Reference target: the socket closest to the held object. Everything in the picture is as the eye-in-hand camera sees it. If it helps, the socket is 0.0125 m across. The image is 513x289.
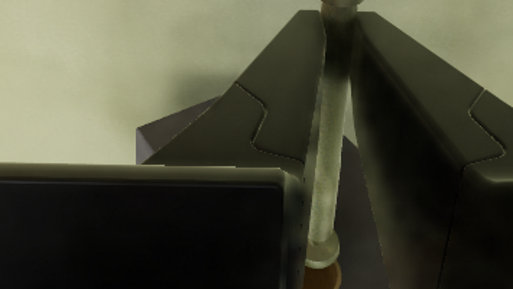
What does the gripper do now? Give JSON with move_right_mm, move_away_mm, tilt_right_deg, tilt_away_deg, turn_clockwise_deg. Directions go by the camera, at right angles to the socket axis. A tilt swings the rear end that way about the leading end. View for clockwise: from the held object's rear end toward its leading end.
{"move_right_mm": -0.2, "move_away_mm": -4.5, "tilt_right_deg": 5, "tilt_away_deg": 2, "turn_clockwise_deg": 0}

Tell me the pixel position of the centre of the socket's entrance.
(309,271)

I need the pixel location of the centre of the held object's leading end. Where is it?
(315,251)

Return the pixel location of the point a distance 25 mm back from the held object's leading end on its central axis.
(322,177)

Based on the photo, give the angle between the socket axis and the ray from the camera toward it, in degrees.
35

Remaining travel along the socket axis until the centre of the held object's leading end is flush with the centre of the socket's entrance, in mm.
1.2 mm

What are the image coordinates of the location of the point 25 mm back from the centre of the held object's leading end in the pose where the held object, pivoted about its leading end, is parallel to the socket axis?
(333,175)

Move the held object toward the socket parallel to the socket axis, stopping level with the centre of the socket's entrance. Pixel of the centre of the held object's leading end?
(314,254)

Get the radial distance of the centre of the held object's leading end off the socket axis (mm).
4.5

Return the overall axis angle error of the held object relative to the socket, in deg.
5
